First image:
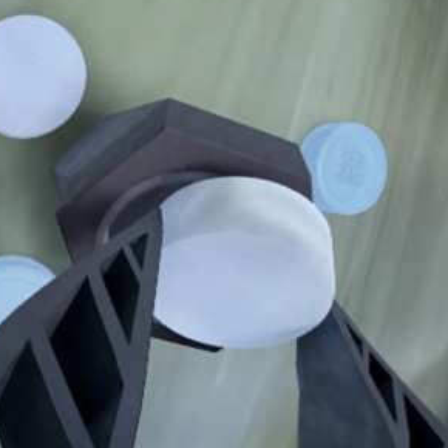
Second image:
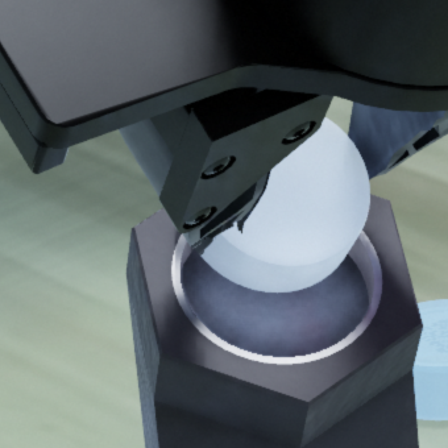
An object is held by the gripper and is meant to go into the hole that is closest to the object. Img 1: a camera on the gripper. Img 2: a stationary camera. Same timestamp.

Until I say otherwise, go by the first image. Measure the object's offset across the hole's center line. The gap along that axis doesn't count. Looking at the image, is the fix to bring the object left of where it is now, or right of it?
The fix is to bring it left.
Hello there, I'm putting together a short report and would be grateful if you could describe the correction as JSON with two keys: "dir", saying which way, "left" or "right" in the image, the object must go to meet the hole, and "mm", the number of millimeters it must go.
{"dir": "left", "mm": 9}
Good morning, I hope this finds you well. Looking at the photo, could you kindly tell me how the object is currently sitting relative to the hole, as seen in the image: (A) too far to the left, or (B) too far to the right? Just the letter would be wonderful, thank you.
B
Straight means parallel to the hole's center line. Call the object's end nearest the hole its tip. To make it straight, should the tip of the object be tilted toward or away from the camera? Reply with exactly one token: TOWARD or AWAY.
AWAY
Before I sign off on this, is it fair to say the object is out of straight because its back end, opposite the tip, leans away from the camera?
Yes
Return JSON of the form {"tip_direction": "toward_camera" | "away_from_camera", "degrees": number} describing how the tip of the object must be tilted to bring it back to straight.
{"tip_direction": "away_from_camera", "degrees": 12}
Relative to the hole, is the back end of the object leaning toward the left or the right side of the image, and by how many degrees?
Toward the left side, 7 degrees
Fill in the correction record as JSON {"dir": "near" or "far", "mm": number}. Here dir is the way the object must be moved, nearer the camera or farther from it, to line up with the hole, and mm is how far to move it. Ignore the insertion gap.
{"dir": "far", "mm": 6}
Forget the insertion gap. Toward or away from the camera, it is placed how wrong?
Too much toward the camera
